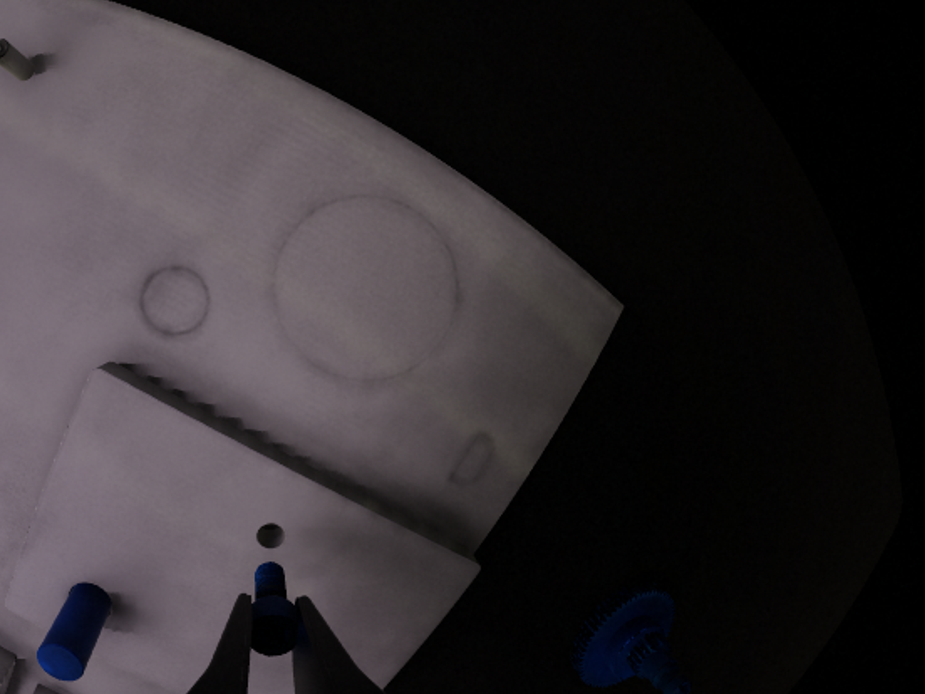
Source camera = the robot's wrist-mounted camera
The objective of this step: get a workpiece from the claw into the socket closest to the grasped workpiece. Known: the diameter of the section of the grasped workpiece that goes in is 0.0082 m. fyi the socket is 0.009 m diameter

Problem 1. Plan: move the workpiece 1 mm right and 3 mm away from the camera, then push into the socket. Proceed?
Yes. It's already straight, so go ahead.
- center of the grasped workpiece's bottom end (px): (269, 573)
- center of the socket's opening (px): (270, 536)
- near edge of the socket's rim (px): (270, 524)
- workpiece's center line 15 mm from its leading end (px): (271, 603)
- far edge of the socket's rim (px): (271, 548)
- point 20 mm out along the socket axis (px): (271, 568)
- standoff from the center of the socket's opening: 28 mm
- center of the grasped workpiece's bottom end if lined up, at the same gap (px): (272, 583)
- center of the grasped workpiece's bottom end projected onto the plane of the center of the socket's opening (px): (268, 527)
